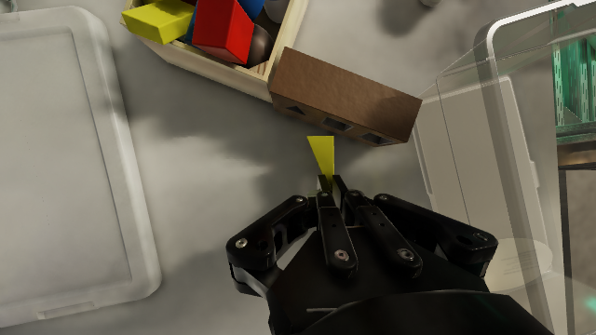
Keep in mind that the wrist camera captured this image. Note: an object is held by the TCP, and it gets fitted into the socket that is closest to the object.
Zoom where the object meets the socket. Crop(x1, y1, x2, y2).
crop(240, 80, 370, 210)
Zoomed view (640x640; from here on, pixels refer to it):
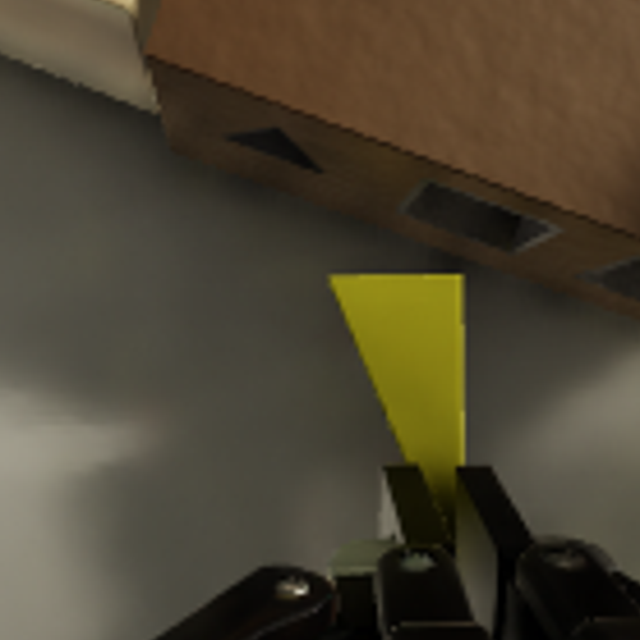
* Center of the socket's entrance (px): [472, 219]
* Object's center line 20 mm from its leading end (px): [395, 383]
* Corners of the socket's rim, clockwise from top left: [430, 182], [555, 227], [509, 251], [402, 212]
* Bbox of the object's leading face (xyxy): [327, 273, 462, 297]
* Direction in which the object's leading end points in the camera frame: [0.00, -1.00, 0.00]
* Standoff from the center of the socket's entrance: 20.7 mm
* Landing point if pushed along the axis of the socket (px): [429, 191]
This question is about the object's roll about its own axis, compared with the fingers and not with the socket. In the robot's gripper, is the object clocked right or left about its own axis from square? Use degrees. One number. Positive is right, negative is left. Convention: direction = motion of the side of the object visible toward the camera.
-8.5
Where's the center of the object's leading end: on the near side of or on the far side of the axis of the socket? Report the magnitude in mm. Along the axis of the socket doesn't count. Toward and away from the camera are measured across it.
Unclear from this view: somewhere between 14.0 mm to the near side and 2.0 mm to the far side. I'd look again from closer, or from another side.
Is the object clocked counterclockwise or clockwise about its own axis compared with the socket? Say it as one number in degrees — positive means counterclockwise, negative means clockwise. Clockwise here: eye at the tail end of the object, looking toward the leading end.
12.0
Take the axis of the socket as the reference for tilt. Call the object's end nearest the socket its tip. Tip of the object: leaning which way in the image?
Left
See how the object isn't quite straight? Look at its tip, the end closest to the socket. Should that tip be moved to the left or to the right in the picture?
Right
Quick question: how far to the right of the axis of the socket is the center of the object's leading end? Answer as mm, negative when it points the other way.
-10.6
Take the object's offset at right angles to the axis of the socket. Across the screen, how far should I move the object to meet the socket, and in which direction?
10.6 mm to the right
